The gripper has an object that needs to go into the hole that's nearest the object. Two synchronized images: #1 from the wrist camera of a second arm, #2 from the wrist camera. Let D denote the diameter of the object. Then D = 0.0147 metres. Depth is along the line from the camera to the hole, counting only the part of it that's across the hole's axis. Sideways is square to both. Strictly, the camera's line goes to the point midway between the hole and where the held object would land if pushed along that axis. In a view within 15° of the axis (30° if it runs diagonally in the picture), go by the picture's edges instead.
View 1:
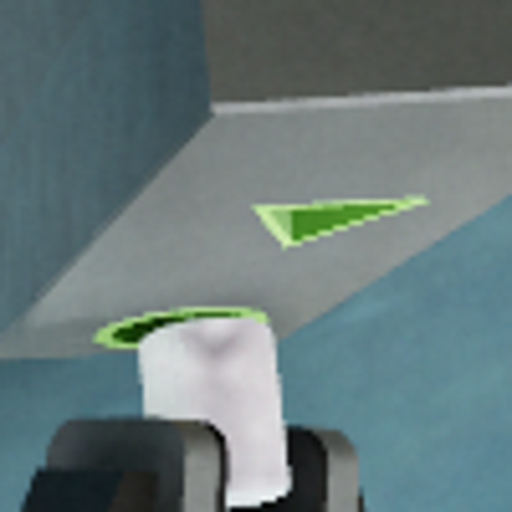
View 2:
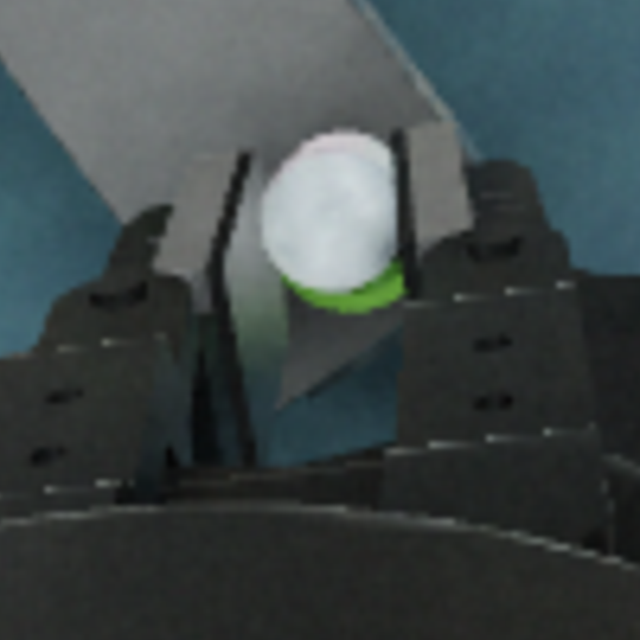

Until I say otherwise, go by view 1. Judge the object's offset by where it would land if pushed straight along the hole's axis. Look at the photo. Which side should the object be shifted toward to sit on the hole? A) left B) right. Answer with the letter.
A
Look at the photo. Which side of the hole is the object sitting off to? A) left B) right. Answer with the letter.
B
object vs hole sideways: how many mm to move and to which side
2.7 mm, left
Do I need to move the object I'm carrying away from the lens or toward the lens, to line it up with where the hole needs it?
I need to move it away from the lens.
